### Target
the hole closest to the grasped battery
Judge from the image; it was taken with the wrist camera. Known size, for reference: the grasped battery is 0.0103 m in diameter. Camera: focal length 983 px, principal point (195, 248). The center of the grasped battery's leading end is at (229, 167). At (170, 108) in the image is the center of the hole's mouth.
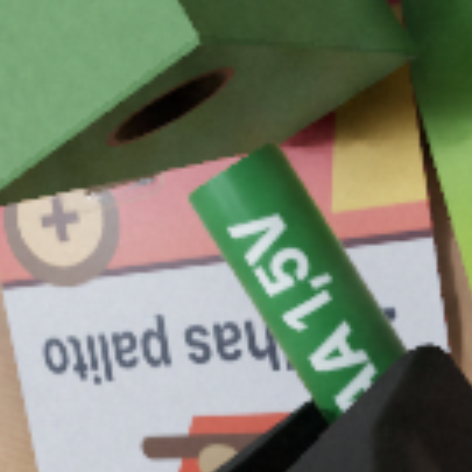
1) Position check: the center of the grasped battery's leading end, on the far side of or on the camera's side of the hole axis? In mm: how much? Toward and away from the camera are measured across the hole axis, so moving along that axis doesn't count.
0 mm
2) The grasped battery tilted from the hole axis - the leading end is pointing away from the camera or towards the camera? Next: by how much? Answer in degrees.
towards, 5°
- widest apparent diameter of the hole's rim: 129 px
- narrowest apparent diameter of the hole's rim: 26 px
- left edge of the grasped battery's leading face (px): (184, 195)
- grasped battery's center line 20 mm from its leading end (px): (340, 343)
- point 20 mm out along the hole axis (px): (273, 288)
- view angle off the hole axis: 78°
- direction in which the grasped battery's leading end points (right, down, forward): [-0.53, -0.85, -0.01]
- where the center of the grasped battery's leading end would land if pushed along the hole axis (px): (190, 97)
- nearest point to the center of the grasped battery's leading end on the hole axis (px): (210, 177)
